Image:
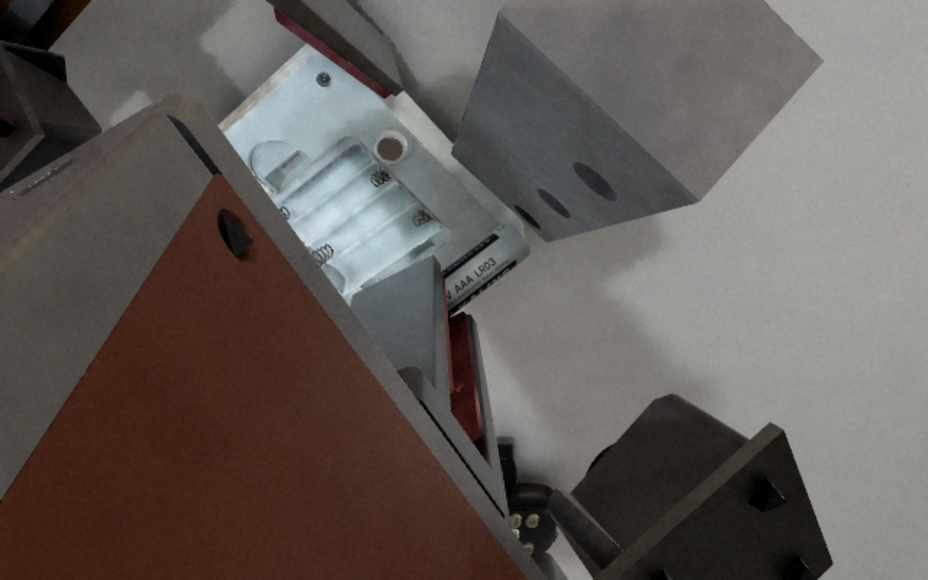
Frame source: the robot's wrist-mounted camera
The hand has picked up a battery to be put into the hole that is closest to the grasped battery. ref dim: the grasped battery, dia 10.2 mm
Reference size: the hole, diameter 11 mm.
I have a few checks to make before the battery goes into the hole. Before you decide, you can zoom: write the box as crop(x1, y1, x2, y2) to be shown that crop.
crop(400, 130, 610, 340)
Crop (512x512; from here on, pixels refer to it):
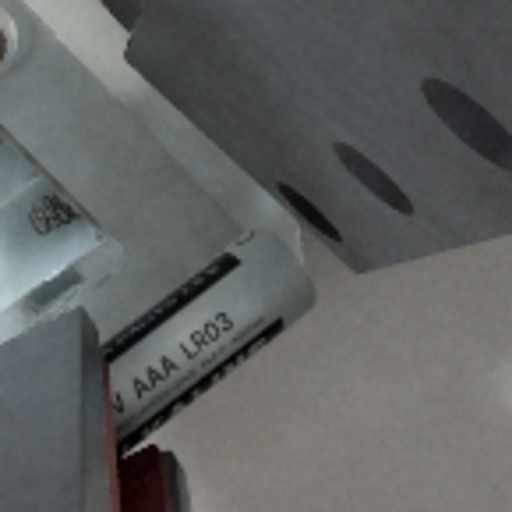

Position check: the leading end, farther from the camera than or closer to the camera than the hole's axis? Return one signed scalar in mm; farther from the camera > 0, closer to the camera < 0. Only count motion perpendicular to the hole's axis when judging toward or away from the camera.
-0.1

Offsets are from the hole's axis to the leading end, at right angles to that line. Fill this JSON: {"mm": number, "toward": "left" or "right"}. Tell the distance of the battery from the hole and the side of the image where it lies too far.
{"mm": 0.7, "toward": "left"}

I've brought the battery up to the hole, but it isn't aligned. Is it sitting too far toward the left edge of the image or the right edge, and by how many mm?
The left edge, 0.7 mm

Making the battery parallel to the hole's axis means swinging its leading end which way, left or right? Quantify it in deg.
Left, 10 degrees

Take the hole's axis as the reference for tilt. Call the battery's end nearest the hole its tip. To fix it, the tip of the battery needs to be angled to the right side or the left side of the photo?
It needs to be angled to the left side.

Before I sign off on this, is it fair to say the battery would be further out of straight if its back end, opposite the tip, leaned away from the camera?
No

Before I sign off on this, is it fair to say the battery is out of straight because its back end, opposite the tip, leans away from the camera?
No
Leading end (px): x=288, y=264
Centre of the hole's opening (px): x=373, y=178
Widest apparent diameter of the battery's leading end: 101 px
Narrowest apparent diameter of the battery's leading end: 29 px
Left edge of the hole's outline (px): x=333, y=142
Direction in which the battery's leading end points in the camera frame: [0.78, -0.60, 0.19]
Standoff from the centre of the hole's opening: 12.3 mm
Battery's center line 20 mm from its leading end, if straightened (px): x=157, y=411
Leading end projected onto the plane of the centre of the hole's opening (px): x=368, y=174
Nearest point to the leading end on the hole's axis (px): x=293, y=268
